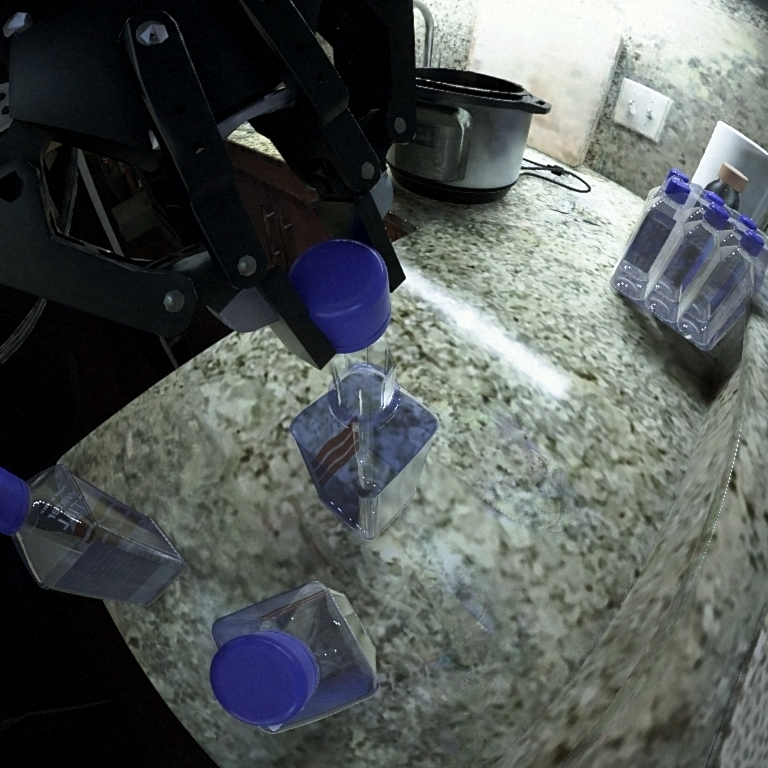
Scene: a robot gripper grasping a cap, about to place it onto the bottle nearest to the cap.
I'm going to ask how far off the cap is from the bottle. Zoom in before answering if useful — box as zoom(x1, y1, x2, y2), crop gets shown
zoom(220, 220, 450, 450)
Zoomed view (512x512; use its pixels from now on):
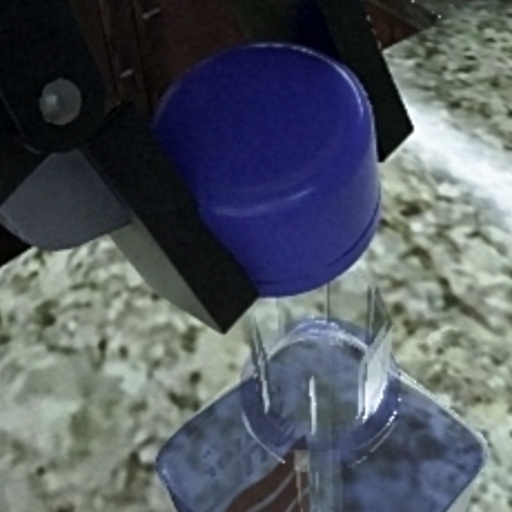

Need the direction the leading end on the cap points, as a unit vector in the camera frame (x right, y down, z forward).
[0.06, 0.38, 0.92]

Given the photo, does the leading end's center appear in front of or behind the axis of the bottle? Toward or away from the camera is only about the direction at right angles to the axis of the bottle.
Behind

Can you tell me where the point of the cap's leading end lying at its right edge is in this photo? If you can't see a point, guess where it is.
[381, 196]

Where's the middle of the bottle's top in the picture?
[319, 317]

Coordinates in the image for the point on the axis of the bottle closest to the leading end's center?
[317, 215]

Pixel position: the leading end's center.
[278, 206]

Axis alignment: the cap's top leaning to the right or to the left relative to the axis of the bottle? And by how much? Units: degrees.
Left, 6°

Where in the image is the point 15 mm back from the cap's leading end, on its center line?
[263, 148]

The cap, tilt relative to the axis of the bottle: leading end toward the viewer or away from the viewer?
Away

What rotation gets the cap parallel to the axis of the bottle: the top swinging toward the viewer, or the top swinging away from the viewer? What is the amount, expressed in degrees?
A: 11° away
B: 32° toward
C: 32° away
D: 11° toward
A

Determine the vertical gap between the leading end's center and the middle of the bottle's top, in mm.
26 mm

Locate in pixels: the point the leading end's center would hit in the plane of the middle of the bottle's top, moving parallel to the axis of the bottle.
[285, 309]
